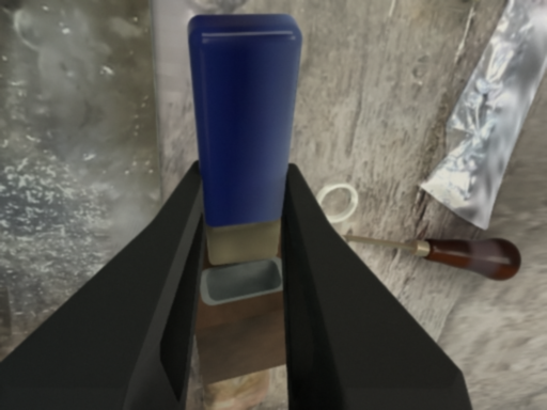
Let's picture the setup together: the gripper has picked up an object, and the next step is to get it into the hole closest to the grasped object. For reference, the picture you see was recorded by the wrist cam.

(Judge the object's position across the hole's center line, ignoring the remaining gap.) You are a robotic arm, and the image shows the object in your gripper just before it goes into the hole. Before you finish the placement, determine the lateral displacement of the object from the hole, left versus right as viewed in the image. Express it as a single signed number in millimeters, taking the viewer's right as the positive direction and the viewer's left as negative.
-0.8 mm
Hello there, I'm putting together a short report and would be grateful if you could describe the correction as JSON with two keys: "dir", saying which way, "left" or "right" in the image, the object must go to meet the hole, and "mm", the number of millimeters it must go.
{"dir": "right", "mm": 0.8}
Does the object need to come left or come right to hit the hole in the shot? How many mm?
Right, 0.8 mm
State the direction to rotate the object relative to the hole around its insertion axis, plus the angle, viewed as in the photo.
counterclockwise, 4°
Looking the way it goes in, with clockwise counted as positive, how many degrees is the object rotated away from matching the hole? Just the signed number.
+4
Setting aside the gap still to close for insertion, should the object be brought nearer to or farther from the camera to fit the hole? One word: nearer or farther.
nearer
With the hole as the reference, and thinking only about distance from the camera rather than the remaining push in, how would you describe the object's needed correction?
Closer to the camera
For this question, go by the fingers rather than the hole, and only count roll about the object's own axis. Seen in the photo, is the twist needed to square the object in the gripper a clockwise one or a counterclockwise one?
It's a clockwise twist.
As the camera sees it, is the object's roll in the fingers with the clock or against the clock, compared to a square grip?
against the clock
